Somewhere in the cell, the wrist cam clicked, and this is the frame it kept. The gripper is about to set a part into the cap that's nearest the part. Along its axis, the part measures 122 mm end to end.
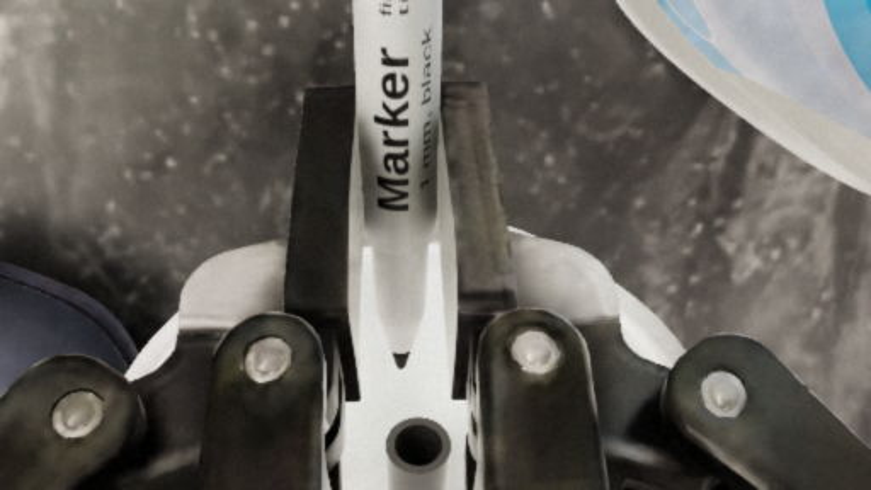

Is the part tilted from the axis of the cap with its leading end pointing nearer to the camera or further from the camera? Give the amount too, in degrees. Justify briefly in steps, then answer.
Leading end at x=401, y=367
50 mm back along its center line: x=398, y=152
If it were straight, that would be at x=402, y=148
The difference has a component of 4.4 px nearer to the camera
At about 4.8 px/mm, that's 4.4 / 4.8 = 0.9 mm
Its back end leans asin(0.9 / 50) = 1° that way, so its leading end points further from the camera
=> Further, 1°
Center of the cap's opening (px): x=418, y=445
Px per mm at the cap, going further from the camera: 4.4
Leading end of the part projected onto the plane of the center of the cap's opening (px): x=400, y=454
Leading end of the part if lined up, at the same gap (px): x=420, y=357
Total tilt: 1°
